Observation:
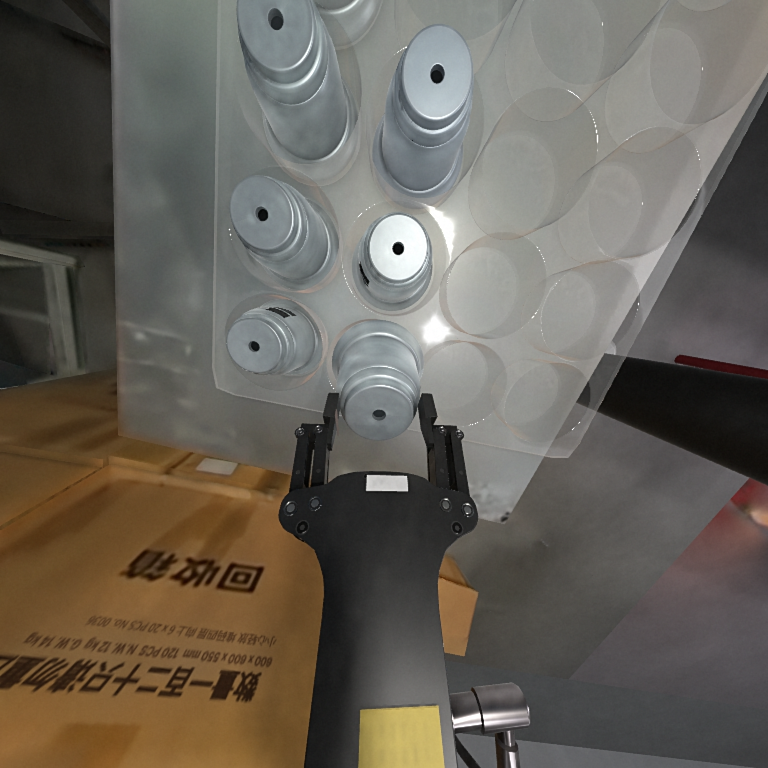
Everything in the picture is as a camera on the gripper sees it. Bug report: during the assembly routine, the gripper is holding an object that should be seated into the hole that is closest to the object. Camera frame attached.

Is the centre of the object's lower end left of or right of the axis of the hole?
right

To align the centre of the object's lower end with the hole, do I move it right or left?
left

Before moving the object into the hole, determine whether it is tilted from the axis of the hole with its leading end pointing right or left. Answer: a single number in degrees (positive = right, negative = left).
0

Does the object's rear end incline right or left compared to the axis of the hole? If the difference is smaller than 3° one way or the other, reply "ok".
ok

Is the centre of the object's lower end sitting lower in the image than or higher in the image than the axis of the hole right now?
higher

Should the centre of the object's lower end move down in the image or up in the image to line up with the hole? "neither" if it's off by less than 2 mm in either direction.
down

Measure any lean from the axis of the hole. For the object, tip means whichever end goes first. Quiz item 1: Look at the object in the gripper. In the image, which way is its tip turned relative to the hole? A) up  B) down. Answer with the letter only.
A
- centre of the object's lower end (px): (378, 365)
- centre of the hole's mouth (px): (372, 366)
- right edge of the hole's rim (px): (418, 366)
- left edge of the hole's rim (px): (325, 366)
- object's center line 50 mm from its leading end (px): (378, 391)
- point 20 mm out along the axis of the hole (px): (371, 370)
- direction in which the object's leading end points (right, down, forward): [-0.03, -0.50, 0.87]
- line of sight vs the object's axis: 25°
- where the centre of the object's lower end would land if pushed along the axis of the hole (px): (378, 361)
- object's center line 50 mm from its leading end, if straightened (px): (378, 378)
